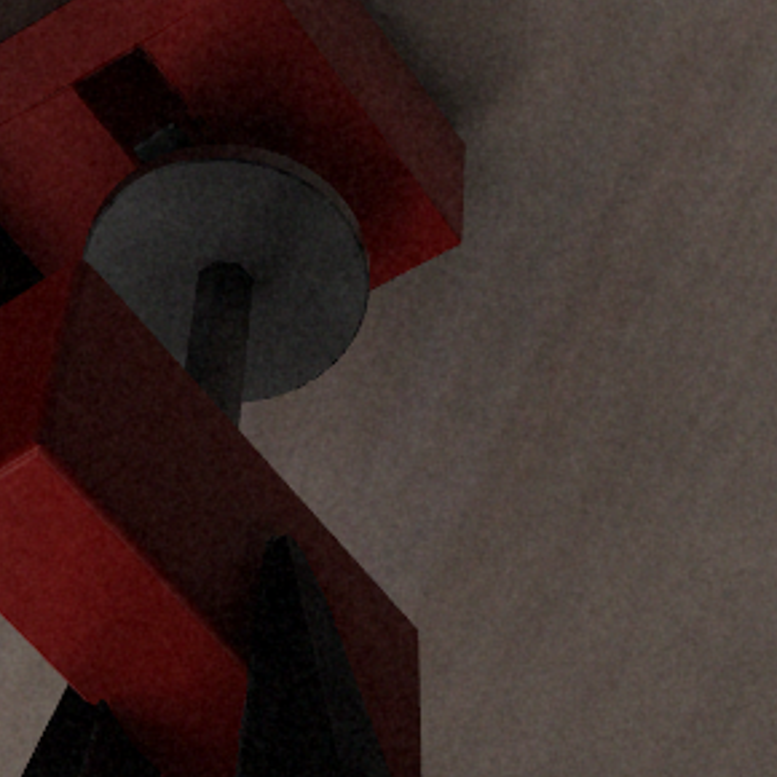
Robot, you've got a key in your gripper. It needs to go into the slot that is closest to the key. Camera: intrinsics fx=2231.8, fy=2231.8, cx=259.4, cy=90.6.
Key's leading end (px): [234, 201]
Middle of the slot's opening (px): [190, 169]
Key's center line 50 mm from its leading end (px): [195, 531]
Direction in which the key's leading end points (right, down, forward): [0.05, -0.46, 0.89]
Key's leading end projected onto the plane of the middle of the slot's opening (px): [238, 181]
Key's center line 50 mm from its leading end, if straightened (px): [163, 549]
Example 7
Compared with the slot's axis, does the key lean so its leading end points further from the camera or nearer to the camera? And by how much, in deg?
Further, 2.6°
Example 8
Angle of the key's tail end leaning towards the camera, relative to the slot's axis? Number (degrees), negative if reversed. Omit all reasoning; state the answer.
2.6
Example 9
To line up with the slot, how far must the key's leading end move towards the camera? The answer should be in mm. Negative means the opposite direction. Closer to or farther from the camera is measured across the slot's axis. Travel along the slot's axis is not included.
0.1
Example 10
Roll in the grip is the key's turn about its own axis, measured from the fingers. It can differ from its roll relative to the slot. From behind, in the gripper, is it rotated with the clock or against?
against
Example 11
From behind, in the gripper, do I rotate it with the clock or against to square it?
with
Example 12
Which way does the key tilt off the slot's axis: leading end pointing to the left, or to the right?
Left
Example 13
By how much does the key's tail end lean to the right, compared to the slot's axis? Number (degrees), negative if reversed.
2.3
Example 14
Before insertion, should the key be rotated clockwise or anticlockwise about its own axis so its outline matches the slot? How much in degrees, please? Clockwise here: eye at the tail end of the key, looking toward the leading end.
Clockwise, 2.2°
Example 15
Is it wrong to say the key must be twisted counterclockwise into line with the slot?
Yes
